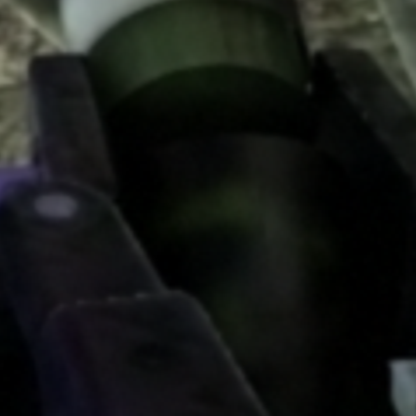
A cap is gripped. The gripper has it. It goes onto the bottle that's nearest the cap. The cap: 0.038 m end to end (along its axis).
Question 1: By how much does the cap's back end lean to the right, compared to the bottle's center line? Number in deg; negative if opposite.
-3
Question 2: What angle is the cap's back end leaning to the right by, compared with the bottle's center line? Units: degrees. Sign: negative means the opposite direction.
-3
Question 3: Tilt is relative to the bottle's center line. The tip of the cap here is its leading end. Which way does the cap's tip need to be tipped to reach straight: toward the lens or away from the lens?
Away from the lens, by 12°.
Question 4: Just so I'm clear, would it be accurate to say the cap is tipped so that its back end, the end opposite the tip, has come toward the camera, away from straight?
No
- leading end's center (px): [216, 201]
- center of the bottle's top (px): [206, 145]
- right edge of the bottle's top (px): [319, 123]
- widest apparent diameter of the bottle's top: 228 px
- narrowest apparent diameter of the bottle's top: 152 px
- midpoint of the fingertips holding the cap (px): [195, 116]
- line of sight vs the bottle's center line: 48°
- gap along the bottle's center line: 9 mm
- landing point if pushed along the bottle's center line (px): [204, 144]
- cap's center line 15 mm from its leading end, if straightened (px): [239, 308]
